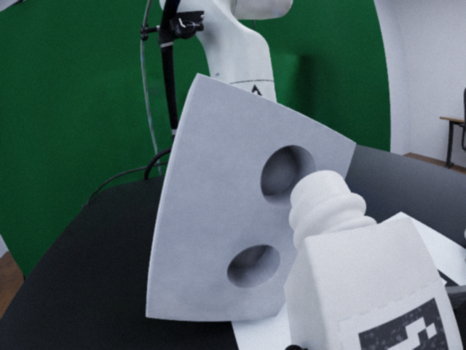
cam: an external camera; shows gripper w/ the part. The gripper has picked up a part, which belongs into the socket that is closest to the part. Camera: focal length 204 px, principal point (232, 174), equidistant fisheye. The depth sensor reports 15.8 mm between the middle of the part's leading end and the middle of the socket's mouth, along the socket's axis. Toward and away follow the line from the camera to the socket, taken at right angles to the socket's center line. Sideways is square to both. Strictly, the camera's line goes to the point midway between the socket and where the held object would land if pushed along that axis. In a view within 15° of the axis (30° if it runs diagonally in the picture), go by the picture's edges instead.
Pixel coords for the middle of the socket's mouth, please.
(290, 178)

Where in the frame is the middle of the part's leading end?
(317, 192)

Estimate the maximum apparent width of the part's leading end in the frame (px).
57 px

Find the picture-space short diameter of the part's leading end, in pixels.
37 px

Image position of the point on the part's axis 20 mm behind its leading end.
(337, 241)

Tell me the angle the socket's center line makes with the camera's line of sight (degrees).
36 degrees

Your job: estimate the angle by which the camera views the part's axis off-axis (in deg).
51 degrees

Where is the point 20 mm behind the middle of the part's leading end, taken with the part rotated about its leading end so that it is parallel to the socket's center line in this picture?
(360, 215)

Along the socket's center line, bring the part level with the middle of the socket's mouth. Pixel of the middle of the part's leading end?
(293, 179)

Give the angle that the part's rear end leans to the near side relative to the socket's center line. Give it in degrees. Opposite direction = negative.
1

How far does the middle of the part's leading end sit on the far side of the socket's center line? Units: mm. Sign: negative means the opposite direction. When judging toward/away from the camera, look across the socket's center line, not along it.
2

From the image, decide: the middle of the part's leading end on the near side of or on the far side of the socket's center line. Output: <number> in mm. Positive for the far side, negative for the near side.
2

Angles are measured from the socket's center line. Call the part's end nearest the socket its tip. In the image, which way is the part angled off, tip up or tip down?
Tip up

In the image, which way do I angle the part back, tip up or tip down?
Tip down
